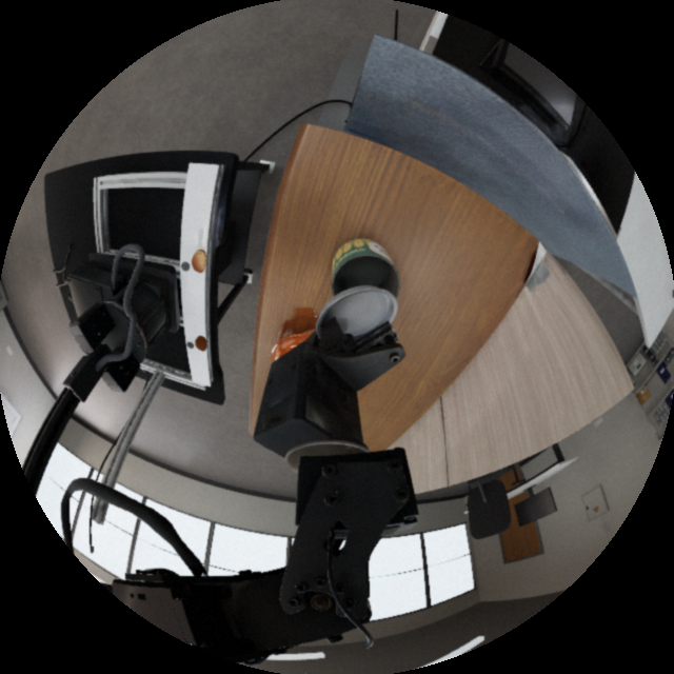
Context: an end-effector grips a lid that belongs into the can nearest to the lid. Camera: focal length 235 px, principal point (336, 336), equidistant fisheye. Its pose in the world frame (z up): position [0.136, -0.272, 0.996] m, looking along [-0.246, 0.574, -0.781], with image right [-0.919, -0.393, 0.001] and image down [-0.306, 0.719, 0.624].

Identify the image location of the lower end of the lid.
(355, 313)
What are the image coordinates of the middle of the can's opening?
(366, 286)
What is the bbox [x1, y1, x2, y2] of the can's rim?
[333, 255, 398, 314]
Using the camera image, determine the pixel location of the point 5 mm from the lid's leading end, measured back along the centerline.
(357, 318)
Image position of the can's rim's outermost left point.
(333, 292)
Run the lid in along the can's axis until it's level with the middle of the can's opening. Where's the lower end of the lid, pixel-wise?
(352, 290)
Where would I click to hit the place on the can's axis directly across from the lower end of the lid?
(371, 309)
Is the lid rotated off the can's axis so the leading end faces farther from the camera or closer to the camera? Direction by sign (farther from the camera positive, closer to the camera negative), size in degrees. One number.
-19
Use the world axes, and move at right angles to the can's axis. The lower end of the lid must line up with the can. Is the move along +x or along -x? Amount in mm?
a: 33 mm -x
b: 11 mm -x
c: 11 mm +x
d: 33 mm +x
b
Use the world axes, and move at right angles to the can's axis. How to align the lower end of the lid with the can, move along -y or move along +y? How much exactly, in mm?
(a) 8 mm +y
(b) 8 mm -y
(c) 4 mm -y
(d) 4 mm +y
b
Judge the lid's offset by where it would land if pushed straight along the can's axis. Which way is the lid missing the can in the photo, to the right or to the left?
It's missing it to the left.
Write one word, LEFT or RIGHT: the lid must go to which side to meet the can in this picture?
RIGHT
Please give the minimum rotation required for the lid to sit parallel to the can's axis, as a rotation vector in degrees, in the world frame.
[8, 21, 0]
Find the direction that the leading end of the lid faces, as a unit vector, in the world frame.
[0.36, -0.14, -0.92]
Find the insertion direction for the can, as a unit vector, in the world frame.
[0.00, 0.00, -1.00]
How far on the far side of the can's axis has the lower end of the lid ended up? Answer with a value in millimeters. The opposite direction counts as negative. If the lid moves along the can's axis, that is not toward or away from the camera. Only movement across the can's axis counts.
1
